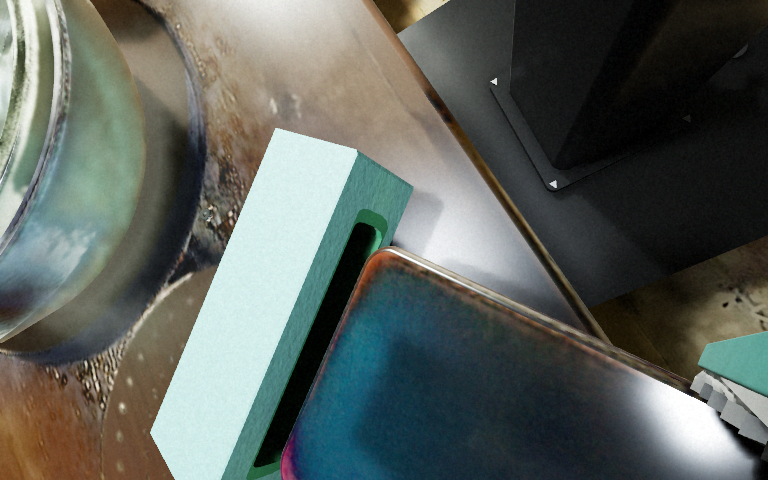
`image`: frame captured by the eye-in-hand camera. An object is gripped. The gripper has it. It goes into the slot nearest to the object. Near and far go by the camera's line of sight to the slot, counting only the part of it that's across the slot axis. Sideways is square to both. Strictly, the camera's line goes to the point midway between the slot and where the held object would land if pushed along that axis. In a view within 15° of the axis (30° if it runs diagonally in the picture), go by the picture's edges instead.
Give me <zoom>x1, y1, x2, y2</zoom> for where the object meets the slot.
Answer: <zoom>140, 20, 600, 480</zoom>
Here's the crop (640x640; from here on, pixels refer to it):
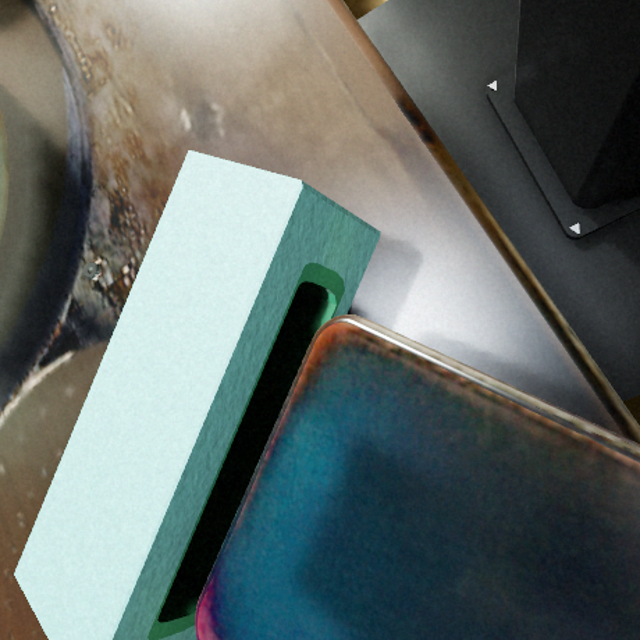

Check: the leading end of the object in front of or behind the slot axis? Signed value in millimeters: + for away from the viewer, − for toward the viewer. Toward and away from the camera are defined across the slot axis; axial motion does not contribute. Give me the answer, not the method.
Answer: -2.4

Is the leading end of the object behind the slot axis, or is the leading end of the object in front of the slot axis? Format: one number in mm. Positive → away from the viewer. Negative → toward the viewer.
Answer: -2.4
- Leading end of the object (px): [265, 468]
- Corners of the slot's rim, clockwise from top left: [301, 278], [341, 294], [206, 609], [154, 625]
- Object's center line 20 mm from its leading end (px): [334, 525]
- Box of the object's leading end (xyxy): [187, 317, 339, 616]
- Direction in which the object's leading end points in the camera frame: [-0.72, -0.33, 0.61]
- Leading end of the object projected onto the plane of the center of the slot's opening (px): [244, 451]
